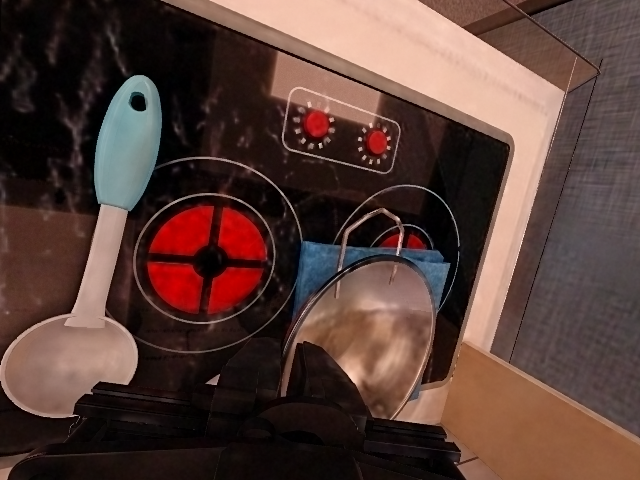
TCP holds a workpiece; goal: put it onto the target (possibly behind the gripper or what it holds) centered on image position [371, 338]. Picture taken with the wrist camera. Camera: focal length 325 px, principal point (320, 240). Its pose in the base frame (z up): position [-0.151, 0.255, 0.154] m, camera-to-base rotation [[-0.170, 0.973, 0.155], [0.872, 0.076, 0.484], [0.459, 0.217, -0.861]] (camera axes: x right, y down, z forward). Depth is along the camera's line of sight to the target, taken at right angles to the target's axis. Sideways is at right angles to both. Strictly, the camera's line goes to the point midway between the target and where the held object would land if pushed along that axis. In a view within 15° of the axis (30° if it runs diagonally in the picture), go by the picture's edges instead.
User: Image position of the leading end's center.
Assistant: (332, 332)
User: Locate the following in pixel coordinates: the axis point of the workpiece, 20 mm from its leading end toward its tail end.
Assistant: (357, 349)
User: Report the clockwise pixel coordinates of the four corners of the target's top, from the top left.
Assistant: (306, 243), (453, 255), (417, 405), (273, 439)
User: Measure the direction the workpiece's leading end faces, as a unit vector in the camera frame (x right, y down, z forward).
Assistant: [-0.58, -0.20, 0.79]
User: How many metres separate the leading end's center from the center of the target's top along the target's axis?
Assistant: 0.0056 m
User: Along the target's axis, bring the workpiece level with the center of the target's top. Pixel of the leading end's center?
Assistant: (327, 327)
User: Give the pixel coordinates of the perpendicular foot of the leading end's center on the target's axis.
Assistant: (377, 342)
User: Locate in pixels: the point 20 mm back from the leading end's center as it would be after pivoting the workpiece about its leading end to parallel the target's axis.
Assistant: (353, 351)
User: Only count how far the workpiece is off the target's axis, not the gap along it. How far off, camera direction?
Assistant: 31.8 mm too close to the camera.
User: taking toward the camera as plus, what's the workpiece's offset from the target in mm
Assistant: +31.8 mm
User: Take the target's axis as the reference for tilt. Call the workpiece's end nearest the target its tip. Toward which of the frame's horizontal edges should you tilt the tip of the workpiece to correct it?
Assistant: Toward the top edge
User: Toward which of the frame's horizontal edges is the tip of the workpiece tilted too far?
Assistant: Toward the bottom edge
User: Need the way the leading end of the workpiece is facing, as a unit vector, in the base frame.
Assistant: [0.03, -0.14, -0.99]
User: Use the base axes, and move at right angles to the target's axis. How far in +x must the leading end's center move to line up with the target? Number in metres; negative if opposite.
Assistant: 0.0089
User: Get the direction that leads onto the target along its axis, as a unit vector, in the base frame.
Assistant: [0.00, 0.00, -1.00]
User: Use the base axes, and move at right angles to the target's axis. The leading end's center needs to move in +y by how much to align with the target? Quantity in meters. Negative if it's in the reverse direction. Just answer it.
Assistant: 0.0327
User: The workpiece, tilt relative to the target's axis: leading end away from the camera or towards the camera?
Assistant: Towards
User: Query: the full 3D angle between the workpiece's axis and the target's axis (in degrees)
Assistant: 8
